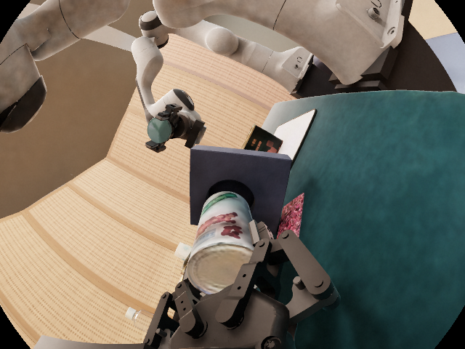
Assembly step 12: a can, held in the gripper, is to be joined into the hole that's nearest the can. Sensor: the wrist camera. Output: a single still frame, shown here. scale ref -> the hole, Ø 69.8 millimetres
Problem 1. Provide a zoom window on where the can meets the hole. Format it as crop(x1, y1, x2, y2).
crop(130, 160, 300, 330)
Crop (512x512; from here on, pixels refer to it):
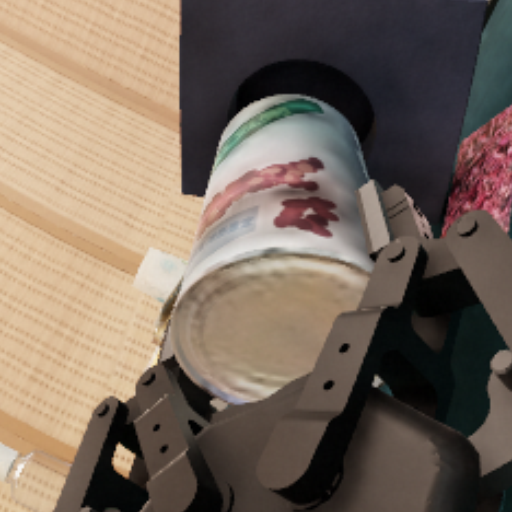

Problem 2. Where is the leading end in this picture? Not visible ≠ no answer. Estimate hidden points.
[289, 161]

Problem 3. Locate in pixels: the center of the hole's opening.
[300, 129]

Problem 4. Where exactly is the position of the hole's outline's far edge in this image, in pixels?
[287, 190]

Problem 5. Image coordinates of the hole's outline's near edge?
[315, 61]

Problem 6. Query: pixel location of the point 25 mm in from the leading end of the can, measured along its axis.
[289, 188]

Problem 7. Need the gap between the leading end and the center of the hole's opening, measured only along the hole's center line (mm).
12.9 mm

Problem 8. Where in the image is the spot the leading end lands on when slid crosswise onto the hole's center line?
[297, 143]

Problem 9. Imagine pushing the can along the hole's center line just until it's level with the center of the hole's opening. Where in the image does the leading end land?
[292, 147]

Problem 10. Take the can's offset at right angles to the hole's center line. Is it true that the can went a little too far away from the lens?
Yes

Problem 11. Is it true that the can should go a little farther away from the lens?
No

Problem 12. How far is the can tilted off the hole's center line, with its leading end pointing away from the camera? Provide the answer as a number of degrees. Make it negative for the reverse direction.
+6

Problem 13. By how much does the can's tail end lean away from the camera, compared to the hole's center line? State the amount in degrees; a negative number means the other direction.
-6

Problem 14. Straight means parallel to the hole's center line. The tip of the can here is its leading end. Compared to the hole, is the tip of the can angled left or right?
Left.

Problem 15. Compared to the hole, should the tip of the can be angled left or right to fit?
Right.
